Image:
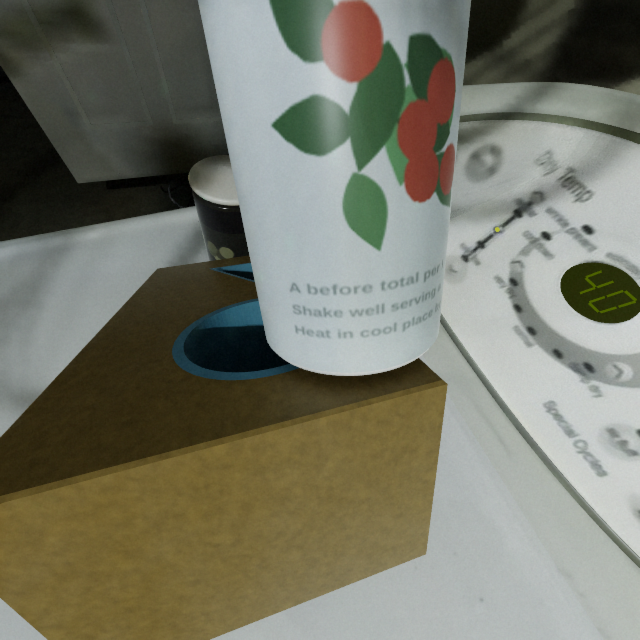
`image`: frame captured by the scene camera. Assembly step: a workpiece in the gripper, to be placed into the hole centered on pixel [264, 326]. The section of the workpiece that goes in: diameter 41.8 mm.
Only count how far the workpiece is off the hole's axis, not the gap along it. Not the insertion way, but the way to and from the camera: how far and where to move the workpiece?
11.3 mm farther from the camera
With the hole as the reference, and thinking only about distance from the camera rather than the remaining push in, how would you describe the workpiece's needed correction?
Further from the camera
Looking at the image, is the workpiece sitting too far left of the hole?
No
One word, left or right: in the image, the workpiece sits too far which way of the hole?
right
